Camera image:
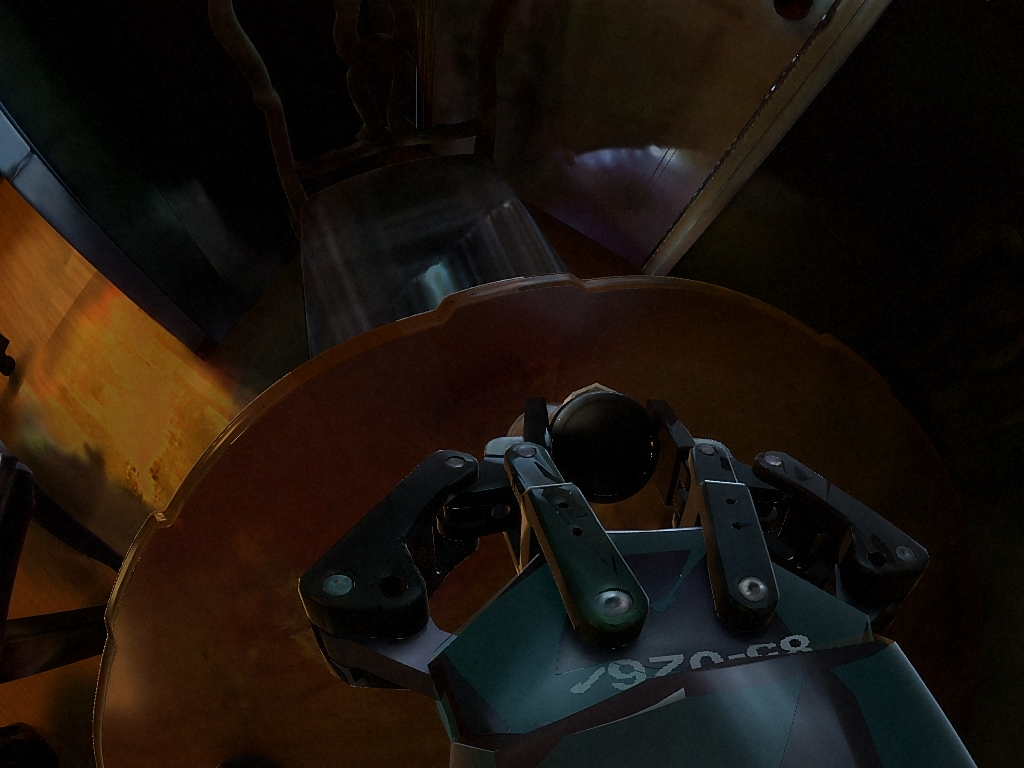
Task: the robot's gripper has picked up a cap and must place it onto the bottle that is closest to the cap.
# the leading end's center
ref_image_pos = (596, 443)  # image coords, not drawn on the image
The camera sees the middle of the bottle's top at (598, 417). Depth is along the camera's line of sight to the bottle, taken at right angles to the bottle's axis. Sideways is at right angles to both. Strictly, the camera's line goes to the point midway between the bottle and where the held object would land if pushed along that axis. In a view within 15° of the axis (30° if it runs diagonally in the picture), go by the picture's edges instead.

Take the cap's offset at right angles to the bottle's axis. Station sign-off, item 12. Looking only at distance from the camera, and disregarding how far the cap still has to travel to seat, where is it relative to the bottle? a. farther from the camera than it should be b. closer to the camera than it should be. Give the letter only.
b

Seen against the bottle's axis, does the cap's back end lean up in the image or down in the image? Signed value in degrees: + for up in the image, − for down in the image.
-8.7

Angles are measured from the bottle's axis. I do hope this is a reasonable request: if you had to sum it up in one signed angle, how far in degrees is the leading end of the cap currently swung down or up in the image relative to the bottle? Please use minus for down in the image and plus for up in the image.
+8.7°

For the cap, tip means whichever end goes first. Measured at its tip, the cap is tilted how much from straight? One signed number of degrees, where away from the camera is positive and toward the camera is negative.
+13.9°

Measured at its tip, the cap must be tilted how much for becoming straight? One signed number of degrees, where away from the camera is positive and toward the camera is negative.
-13.9°
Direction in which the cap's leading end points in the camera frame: [-0.02, 0.04, 1.00]
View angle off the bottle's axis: 22.9 degrees
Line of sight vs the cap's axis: 12.4 degrees
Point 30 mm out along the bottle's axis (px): (625, 398)
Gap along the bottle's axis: 28.4 mm
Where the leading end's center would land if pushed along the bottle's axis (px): (573, 455)
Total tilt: 16.3 degrees
